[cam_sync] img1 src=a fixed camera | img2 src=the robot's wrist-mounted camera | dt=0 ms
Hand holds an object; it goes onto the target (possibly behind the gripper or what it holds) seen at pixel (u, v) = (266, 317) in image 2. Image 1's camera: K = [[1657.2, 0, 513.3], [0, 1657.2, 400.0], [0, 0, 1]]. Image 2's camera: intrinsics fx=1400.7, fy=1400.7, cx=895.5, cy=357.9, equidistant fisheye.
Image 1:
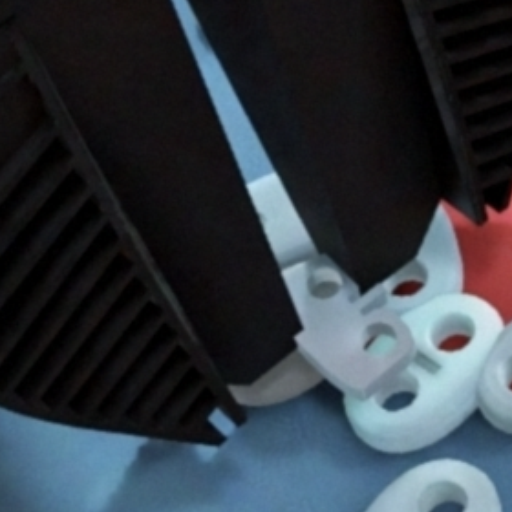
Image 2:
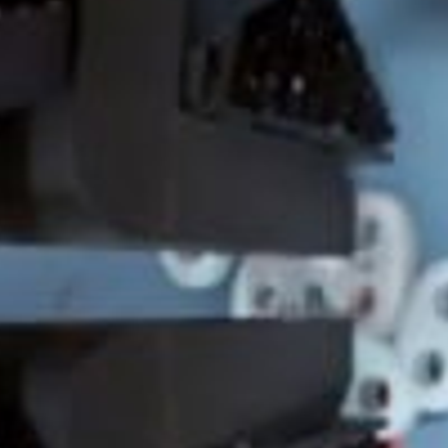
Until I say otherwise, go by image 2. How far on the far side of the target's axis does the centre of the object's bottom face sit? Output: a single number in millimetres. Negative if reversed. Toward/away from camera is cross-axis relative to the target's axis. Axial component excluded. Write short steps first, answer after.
Image 2: leading end at [302, 289], target at [266, 317]
Image 1: leading end at [346, 329], target at [423, 361]
Let g be the gap along the axis, d the offset away from image 2's camera, and s the offset downward in image 2
s ≈ -4.4 mm
In image 2 it looks -5.4 mm out along the axis: 0.59 g + 0.81 d + 0.01 s = -5.4
In image 1 it looks 6.6 mm out along the axis: 0.55 g - 0.76 d + 0.33 s = 6.6
Solving: g = 2.7 mm, d = -8.6 mm
Final answer: -8.6

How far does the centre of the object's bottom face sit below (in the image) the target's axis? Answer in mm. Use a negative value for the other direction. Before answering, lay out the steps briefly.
Leading end at [302, 289], target at [266, 317]
Gap along the axis ≈ 2.7 mm
Pushed straight on, it lands at [312, 290]
Its miss has a component of 29.4 px toward the top of the picture
Scale that way ≈ 6.62 px/mm
Offset = 29.4 / 6.62 = 4.4 mm
Final answer: -4.4

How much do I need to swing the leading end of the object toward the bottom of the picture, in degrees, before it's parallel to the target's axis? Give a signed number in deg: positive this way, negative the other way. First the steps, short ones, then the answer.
Leading end at [302, 289]
10 mm back along its center line: [257, 288]
If it were straight, that would be at [264, 287]
The difference has a component of 1.4 px toward the bottom of the picture
At about 7.04 px/mm, that's 1.4 / 7.04 = 0.2 mm
Its tail end leans asin(0.2 / 10) = 1° that way, so its leading end points toward the top of the picture
Final answer: 1

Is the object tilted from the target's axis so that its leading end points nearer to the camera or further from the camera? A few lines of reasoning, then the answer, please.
Leading end at [302, 289]
10 mm back along its center line: [257, 288]
If it were straight, that would be at [264, 287]
The difference has a component of 7.4 px further from the camera
At about 5.48 px/mm, that's 7.4 / 5.48 = 1.4 mm
Its tail end leans asin(1.4 / 10) = 8° that way, so its leading end points nearer to the camera
Final answer: nearer

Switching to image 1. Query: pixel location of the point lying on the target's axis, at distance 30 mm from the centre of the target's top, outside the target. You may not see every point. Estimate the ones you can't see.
[371, 210]

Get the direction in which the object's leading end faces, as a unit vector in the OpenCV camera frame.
[0.03, 0.43, 0.90]

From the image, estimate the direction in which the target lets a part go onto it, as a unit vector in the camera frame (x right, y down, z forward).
[0.13, 0.50, 0.85]

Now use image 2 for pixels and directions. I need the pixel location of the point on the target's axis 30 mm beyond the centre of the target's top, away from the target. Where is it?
[141, 315]

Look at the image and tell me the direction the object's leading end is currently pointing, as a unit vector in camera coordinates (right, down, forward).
[0.31, -0.03, 0.95]

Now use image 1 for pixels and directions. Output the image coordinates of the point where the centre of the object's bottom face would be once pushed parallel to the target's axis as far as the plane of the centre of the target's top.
[351, 341]

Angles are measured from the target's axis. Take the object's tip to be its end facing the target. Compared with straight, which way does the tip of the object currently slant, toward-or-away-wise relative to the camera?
Away from the camera
